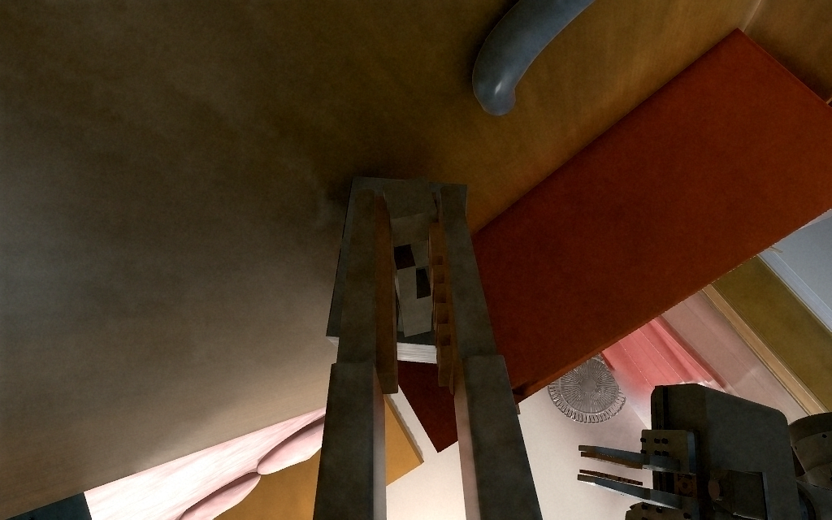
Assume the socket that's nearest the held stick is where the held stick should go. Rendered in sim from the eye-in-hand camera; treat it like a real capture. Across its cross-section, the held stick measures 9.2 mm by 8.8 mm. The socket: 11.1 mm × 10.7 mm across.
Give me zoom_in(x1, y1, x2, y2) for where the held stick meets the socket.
zoom_in(360, 260, 470, 370)
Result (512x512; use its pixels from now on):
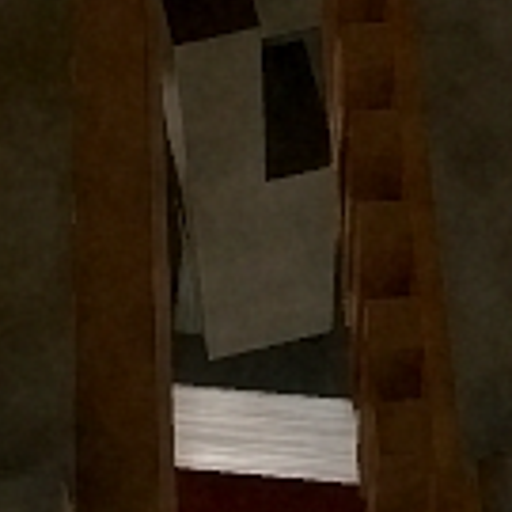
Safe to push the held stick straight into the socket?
Not yet. Swing the held stick's back end 7° down in the image, pivoting on its leading end. Twist it 19° clockwise, as seen from its back end. Move the held stick 2.2 mm up in the image. Then guide it straight in.
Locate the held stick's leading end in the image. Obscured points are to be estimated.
[256, 290]
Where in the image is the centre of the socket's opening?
[254, 267]
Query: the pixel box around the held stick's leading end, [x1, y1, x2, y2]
[183, 222, 331, 360]
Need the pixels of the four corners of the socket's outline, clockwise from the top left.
[188, 192], [333, 205], [322, 344], [173, 330]
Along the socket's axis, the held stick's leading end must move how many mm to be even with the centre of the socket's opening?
Unclear from nearly end-on: about 0 to 14 mm. A look from the side would settle it.
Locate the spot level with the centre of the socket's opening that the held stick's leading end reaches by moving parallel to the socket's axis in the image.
[256, 295]
